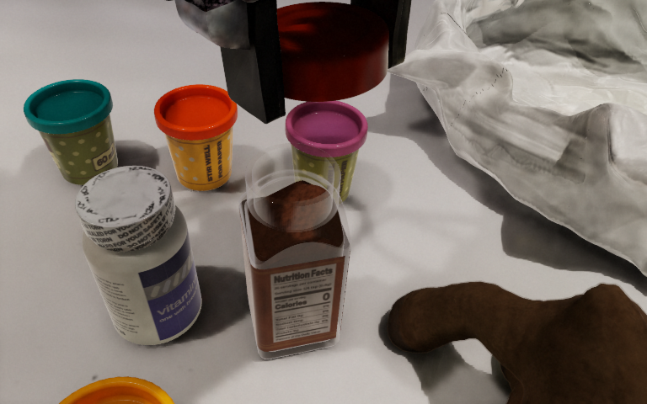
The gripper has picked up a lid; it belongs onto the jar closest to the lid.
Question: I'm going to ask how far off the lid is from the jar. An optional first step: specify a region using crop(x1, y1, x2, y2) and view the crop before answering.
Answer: crop(130, 0, 460, 330)
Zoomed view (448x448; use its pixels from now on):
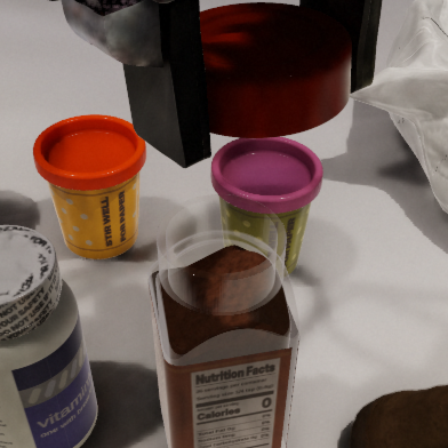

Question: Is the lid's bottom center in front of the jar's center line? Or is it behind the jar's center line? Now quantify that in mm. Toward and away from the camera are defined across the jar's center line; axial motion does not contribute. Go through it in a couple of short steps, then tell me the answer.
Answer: Bottom at [258, 91], jar at [221, 233]
Gap along the axis ≈ 48.4 mm
Pushed straight on, it lands at [251, 241]
Its miss has a component of 7.2 px toward the viewer
Scale that way ≈ 2.26 px/mm
Offset = 7.2 / 2.26 = 3.2 mm
Answer: 3.2 mm in front

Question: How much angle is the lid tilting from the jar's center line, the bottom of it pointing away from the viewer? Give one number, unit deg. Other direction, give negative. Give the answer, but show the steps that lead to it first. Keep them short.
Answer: Bottom at [258, 91]
10 mm back along its center line: [257, 52]
If it were straight, that would be at [260, 53]
The difference has a component of 0.9 px away from the viewer
At about 2.02 px/mm, that's 0.9 / 2.02 = 0.4 mm
Its tail end leans asin(0.4 / 10) = 2° that way, so its bottom points toward the viewer
Answer: -2
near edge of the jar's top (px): [219, 279]
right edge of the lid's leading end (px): [349, 89]
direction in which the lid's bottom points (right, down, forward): [0.02, 0.75, 0.66]
